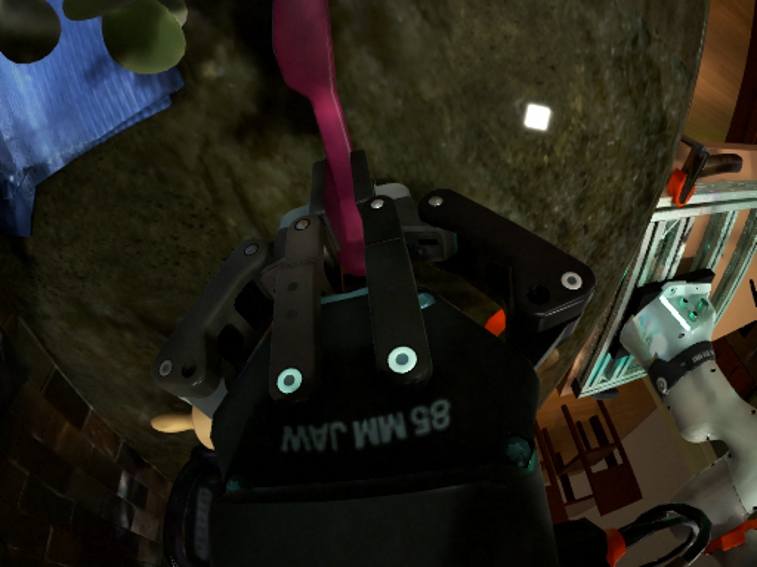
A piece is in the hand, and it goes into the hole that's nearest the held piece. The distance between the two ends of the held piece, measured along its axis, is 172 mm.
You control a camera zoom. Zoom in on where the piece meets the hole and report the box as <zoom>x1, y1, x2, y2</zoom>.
<zoom>290, 140, 460, 310</zoom>
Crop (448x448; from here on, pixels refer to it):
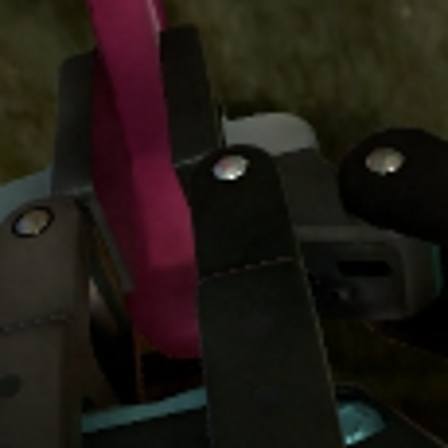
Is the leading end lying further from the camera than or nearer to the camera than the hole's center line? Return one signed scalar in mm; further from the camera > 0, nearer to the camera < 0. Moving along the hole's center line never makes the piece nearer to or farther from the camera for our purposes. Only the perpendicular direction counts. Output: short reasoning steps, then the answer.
Leading end at [198, 356], hole at [153, 368]
Gap along the axis ≈ 3.6 mm
Pushed straight in, it lands at [201, 370]
Its miss has a component of 13.3 px nearer to the camera
Scale that way ≈ 3.0 px/mm
Offset = 13.3 / 3.0 = 4.4 mm
So: -4.4
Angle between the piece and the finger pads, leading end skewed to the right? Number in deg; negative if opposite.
-4
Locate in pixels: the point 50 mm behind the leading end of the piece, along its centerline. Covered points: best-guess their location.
[145, 136]
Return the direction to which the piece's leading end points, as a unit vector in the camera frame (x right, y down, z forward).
[0.16, 0.74, 0.65]
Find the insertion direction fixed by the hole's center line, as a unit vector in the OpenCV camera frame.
[0.15, 0.75, 0.64]
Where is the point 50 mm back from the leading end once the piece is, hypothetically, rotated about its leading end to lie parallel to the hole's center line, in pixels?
[148, 134]
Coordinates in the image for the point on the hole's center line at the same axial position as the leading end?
[150, 355]
